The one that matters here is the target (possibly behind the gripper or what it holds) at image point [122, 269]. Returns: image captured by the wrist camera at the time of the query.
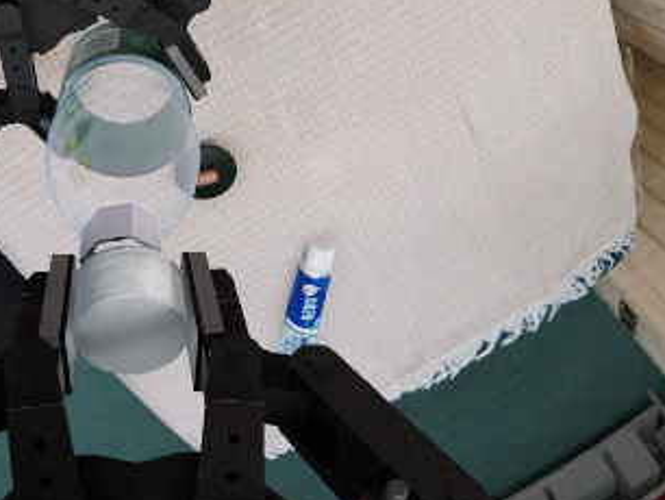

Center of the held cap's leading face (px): (129, 288)
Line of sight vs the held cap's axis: 41°
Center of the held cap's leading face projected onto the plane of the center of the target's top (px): (128, 275)
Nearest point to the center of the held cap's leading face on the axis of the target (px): (122, 283)
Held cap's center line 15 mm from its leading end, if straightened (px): (130, 322)
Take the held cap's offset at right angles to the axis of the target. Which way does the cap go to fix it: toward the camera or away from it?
Toward the camera, 2 mm.
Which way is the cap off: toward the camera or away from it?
Away from the camera, 2 mm.
